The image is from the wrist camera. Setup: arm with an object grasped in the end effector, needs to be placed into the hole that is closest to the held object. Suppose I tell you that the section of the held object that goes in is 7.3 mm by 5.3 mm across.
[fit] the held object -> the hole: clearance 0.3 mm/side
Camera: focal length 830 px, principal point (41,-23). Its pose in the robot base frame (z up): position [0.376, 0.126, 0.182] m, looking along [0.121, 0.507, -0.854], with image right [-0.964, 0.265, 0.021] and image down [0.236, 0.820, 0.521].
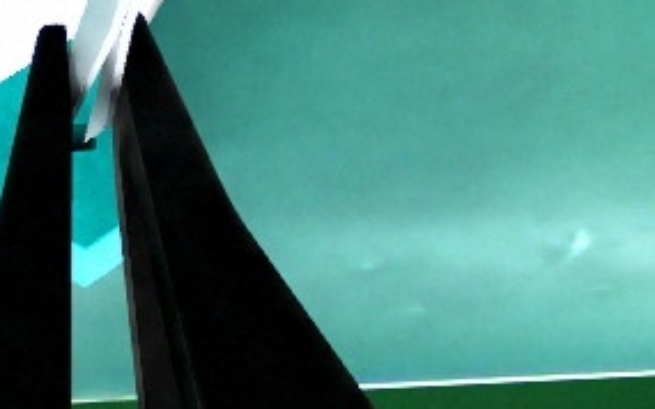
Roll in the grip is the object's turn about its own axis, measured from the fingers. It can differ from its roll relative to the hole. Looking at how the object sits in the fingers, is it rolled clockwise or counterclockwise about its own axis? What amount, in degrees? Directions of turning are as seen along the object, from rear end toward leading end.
1° counterclockwise
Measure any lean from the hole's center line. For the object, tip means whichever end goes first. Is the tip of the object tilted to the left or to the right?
The tip is tilted to the left.
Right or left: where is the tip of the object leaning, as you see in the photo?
left
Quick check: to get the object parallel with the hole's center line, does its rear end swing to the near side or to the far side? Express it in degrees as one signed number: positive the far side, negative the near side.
10
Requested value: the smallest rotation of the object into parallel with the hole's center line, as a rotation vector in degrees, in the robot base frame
[10, -1, 2]
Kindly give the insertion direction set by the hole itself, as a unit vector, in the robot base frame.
[0.18, 0.85, -0.49]
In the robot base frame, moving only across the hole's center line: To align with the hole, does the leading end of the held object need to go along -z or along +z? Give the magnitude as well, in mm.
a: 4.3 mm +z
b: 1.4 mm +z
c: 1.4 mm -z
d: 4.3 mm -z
d
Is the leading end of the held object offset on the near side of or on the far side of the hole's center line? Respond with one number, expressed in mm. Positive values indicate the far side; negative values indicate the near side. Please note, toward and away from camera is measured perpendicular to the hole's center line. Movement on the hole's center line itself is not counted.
-5.0
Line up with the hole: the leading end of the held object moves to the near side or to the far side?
far side
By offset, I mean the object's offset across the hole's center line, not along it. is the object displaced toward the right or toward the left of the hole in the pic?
toward the left
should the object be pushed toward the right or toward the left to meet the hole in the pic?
toward the right
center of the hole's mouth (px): (77,137)
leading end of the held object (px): (73,142)
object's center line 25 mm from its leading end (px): (79,121)
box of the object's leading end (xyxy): [57, 139, 88, 145]
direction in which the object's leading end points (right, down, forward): [-0.01, 0.33, 0.94]
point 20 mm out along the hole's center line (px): (76,104)
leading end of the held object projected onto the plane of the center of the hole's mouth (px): (73,160)
